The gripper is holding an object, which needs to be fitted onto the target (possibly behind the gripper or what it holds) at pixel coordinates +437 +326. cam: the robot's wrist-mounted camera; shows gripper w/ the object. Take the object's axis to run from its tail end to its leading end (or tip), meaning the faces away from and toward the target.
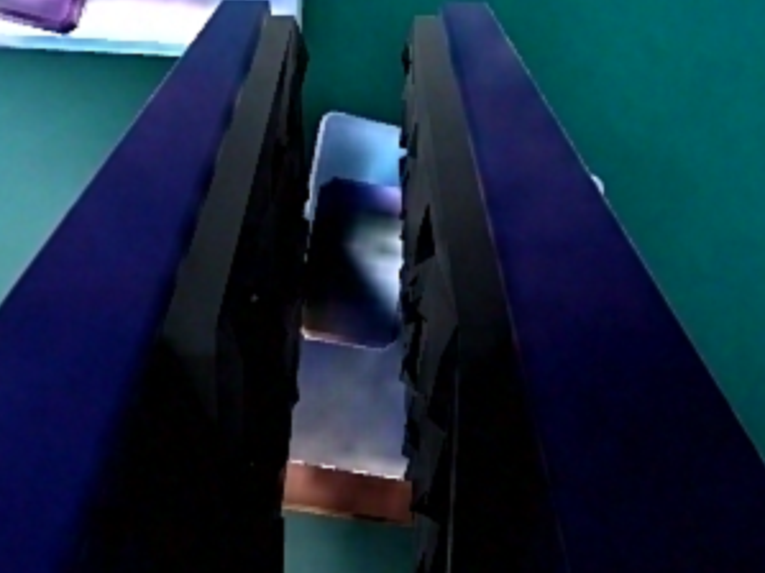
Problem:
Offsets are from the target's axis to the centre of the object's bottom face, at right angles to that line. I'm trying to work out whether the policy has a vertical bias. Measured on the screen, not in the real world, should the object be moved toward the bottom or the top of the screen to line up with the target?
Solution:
Bottom
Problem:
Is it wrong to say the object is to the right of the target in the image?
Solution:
Yes
